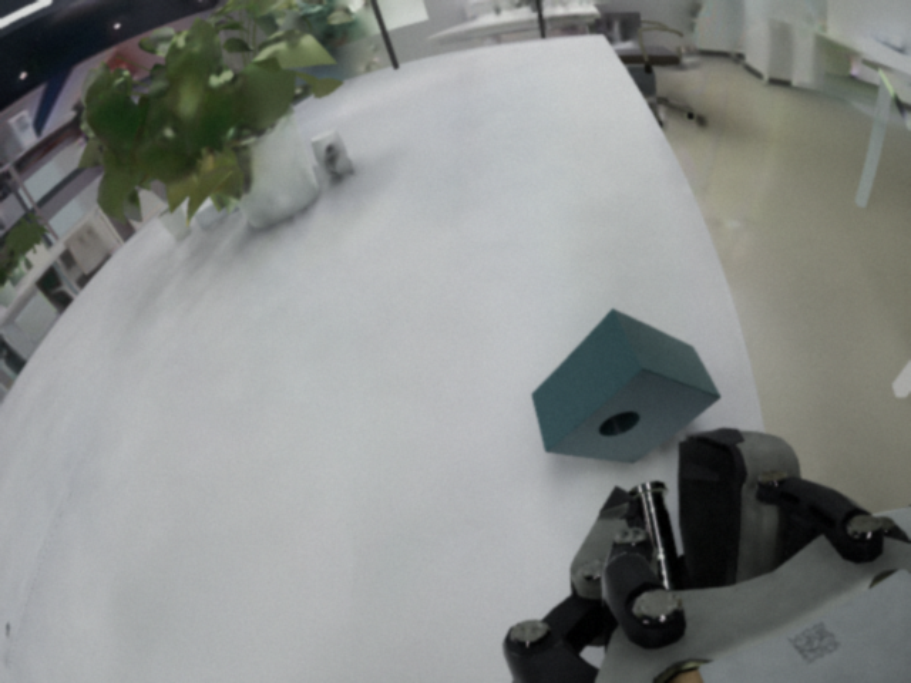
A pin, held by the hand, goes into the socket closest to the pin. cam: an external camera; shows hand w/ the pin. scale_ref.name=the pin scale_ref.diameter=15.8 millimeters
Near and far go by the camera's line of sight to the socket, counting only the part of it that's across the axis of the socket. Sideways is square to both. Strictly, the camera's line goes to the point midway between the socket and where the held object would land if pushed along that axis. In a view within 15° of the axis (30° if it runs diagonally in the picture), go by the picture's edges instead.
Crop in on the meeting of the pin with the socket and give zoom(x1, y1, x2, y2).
zoom(480, 320, 770, 610)
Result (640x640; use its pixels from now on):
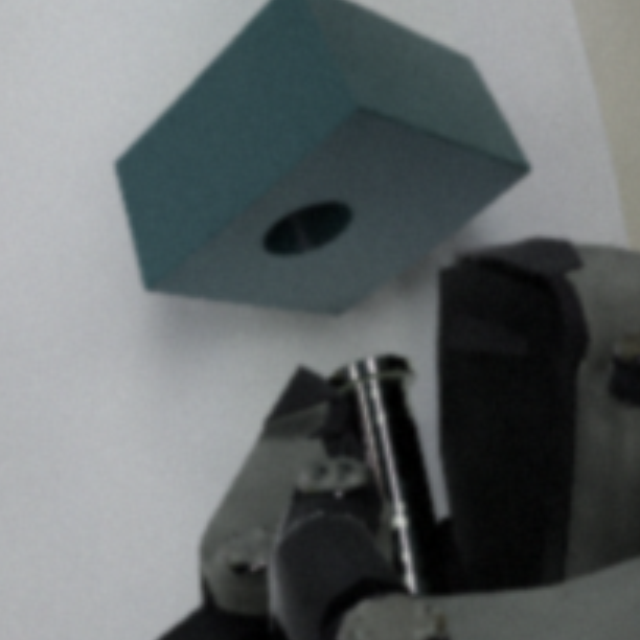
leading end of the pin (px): (367, 374)
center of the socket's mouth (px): (308, 229)
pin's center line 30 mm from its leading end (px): (402, 551)
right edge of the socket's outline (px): (352, 211)
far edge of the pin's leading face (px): (371, 389)
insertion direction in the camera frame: [-0.08, -0.72, 0.69]
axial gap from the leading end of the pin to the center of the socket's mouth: 33.0 mm
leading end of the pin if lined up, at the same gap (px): (362, 389)
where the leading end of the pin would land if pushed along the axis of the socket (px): (309, 209)
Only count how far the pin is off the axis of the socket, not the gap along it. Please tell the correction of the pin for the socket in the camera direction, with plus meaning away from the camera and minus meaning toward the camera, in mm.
+7.4 mm
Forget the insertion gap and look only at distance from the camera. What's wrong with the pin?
Too close to the camera.
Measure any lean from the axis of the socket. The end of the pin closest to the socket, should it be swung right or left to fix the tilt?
It should be swung left.
